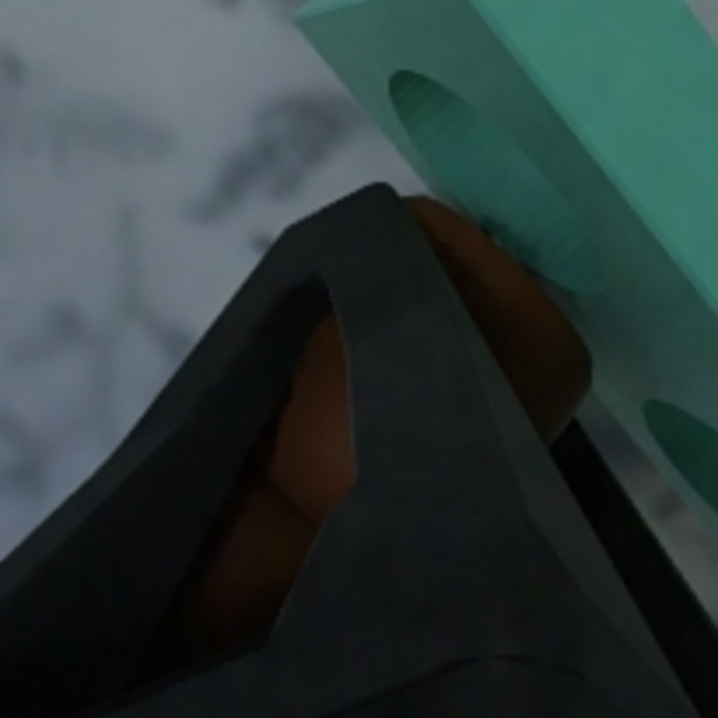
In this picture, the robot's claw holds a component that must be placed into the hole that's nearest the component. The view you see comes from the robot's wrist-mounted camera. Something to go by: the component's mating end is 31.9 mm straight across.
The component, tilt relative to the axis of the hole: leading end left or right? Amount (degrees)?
1 degree left
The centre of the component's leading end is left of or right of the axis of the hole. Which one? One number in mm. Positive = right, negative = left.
8.4
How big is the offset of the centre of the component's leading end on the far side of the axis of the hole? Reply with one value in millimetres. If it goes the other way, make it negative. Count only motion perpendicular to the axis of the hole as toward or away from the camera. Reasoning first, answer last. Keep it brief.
Leading end at [501, 280], hole at [491, 183]
Gap along the axis ≈ 3.8 mm
Pushed straight in, it lands at [524, 257]
Its miss has a component of 28.2 px away from the camera
Scale that way ≈ 2.24 px/mm
Offset = 28.2 / 2.24 = 12.6 mm
Answer: 12.6
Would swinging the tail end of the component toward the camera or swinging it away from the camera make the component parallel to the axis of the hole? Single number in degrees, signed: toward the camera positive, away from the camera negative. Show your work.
If it were straight, the component would be seen about 77° from end-on
It's seen about 80° from end-on
Its tail end leans 80 - 77 = 3° away from the camera, so its leading end points toward the camera
Answer: 3
